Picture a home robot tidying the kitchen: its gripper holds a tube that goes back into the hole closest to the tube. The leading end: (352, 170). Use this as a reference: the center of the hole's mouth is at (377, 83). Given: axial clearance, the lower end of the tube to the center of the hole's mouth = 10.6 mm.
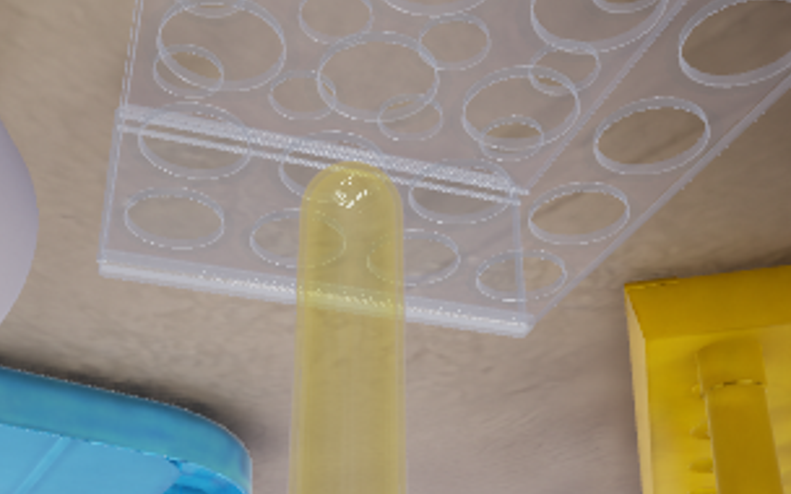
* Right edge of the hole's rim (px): (436, 83)
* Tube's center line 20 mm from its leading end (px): (349, 328)
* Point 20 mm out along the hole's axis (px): (378, 232)
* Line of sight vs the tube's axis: 54°
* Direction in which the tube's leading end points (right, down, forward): [0.01, -0.91, 0.42]
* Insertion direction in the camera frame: [0.00, -0.92, 0.40]
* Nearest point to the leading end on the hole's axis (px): (378, 160)
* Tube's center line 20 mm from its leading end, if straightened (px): (351, 329)

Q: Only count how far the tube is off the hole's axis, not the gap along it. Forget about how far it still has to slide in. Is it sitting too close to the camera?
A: No

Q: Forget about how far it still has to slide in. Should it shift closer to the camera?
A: Yes

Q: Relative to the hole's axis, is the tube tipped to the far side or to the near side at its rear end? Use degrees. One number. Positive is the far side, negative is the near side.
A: -1

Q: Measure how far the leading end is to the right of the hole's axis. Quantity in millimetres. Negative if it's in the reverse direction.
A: -2.9

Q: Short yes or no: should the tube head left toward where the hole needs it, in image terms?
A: No
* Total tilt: 1°
